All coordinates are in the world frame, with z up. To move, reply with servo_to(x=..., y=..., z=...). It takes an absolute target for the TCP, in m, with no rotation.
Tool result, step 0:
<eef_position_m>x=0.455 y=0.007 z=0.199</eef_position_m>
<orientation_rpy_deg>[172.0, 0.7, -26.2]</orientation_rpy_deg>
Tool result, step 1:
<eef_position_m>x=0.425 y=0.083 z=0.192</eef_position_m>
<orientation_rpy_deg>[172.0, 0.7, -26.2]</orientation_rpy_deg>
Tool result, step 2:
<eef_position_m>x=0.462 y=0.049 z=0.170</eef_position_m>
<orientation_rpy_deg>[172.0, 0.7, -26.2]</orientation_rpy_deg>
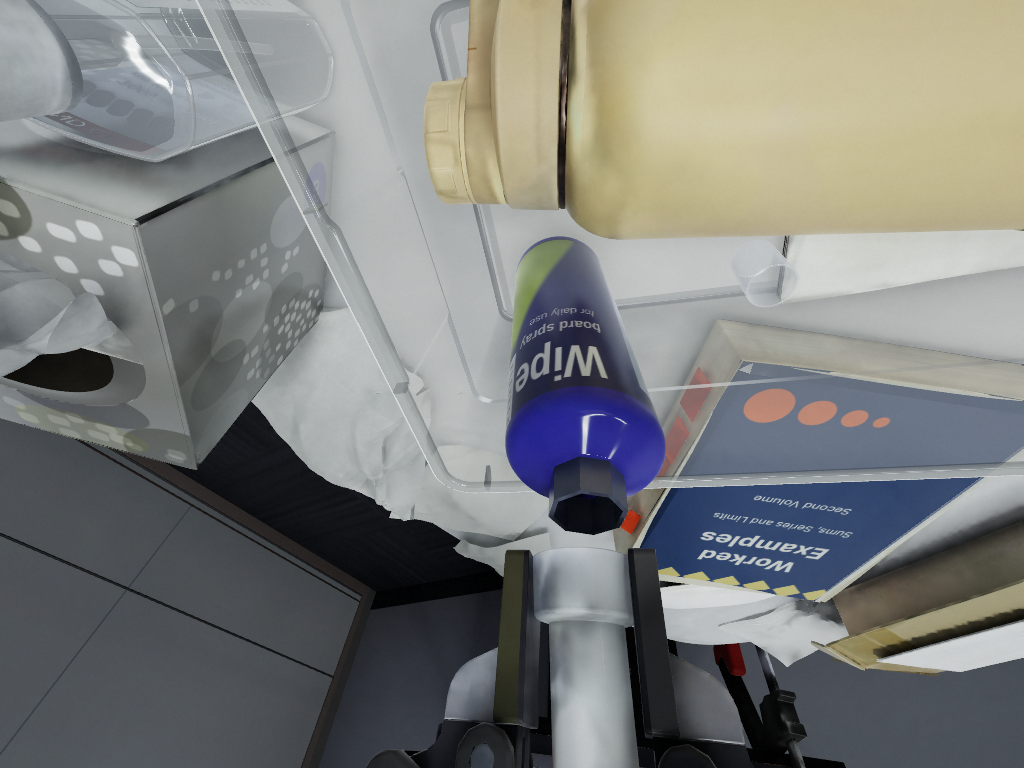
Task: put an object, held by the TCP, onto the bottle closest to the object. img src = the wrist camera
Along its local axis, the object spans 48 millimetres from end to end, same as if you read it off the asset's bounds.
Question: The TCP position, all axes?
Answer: x=0.462 y=0.049 z=0.170
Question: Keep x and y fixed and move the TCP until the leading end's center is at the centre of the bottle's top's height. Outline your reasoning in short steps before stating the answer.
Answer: Now at x=0.462 y=0.049 z=0.170
Move by x=0.000 y=0.000 z=-0.010
x: 0.462 + 0.000 = 0.462
y: 0.049 + 0.000 = 0.049
z: 0.170 - 0.010 = 0.160
Answer: servo_to(x=0.462, y=0.049, z=0.160)
